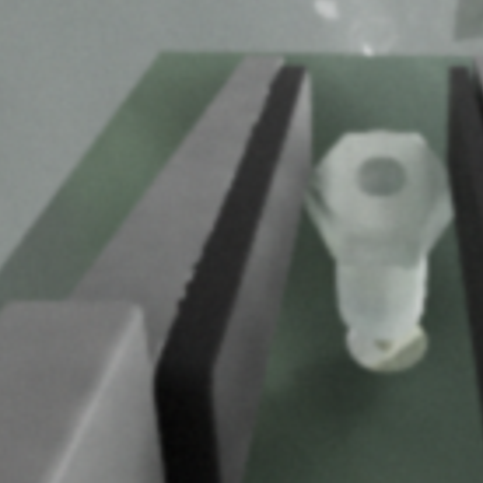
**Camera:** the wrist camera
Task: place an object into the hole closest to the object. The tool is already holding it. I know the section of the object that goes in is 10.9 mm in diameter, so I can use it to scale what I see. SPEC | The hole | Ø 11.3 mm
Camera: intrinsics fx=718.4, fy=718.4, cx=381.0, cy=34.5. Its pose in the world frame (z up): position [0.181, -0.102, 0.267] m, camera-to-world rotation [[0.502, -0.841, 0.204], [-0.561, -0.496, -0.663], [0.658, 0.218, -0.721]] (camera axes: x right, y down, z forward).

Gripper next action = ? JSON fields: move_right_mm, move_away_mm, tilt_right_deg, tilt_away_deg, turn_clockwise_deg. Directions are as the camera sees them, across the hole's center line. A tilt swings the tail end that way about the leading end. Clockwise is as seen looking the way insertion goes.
{"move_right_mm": 0.9, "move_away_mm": 3.7, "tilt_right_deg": 0, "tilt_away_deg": 14, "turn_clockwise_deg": 0}
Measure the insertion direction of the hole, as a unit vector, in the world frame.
[-0.68, -0.72, -0.10]
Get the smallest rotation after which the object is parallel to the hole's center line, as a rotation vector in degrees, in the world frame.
[-7, 8, -9]
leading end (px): (381, 303)
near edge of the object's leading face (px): (380, 344)
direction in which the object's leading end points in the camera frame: [0.00, 0.78, 0.62]
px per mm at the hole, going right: 7.1
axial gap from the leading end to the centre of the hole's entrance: 10.2 mm
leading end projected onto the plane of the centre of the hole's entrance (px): (380, 360)
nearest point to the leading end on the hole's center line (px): (387, 282)
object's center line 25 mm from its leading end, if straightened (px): (381, 139)
